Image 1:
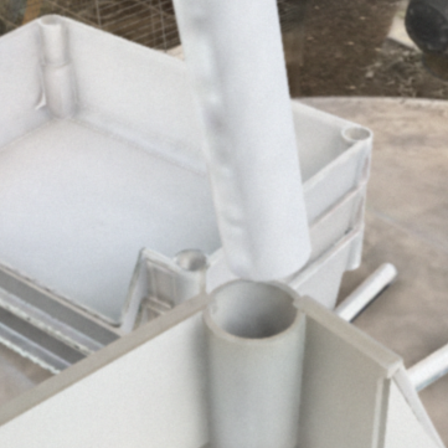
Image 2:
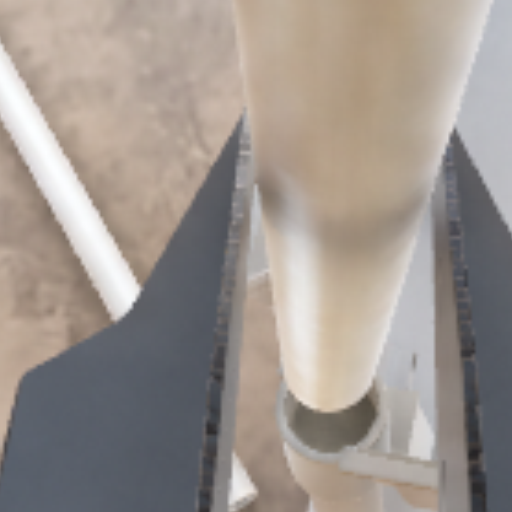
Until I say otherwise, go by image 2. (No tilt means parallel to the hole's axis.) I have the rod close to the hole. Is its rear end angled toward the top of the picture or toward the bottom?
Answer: Bottom

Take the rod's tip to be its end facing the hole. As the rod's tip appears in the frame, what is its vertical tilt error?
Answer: Tip tilted up

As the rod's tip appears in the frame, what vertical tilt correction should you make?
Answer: Tip tilted down

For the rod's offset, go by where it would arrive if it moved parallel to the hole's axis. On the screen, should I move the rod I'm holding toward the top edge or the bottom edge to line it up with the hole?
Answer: bottom

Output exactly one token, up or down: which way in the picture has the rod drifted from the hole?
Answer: up

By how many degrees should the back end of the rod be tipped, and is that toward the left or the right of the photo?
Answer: 3°, toward the left.
